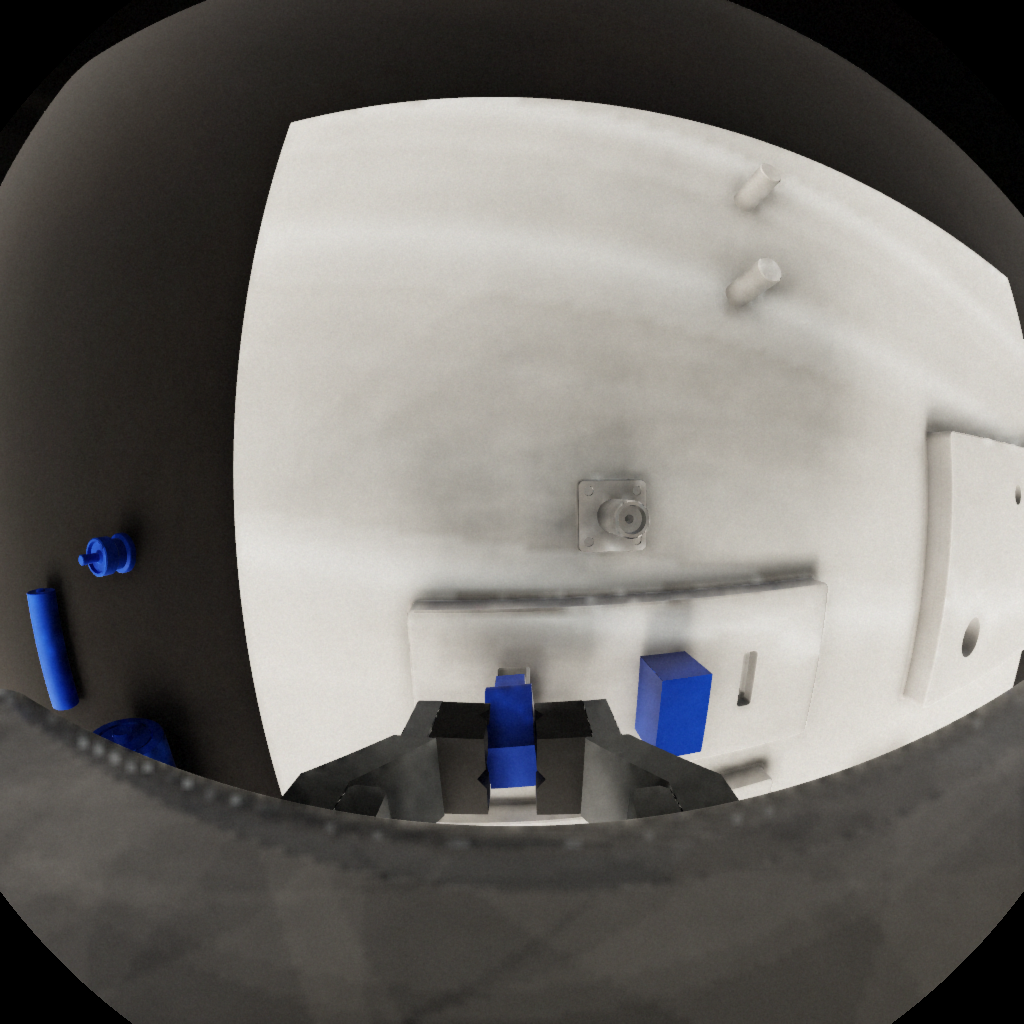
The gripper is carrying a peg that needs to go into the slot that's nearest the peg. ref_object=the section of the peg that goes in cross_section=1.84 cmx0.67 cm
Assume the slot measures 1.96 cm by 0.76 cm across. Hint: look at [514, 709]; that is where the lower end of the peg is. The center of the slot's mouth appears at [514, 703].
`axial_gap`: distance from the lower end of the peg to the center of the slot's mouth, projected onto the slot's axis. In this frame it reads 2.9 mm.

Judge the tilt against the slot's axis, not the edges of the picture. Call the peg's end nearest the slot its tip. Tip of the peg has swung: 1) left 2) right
2
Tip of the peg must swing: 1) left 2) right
1
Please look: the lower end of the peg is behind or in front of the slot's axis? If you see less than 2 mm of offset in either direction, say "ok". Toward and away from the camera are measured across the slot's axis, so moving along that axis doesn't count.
ok
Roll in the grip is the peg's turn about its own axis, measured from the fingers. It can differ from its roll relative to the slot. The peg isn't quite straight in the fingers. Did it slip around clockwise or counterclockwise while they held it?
It slipped around counterclockwise, 5 degrees.
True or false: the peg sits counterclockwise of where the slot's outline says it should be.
True.
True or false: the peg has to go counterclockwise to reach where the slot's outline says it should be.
False.
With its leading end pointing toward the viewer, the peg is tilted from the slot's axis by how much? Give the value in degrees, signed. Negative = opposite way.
-1
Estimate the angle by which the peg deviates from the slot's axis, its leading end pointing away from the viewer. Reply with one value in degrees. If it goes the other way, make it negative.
1
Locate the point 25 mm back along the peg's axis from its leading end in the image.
[512, 767]
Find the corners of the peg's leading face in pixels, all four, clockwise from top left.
[496, 676], [524, 673], [532, 739], [505, 742]
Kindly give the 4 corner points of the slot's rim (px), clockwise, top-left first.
[497, 668], [529, 666], [530, 735], [500, 736]
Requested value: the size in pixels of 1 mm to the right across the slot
4.1
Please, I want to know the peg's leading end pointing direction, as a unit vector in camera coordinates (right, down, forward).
[0.02, -0.03, 1.00]
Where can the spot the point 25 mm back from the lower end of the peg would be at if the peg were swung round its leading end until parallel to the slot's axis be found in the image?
[521, 769]
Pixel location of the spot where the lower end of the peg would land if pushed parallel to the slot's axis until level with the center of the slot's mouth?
[514, 703]
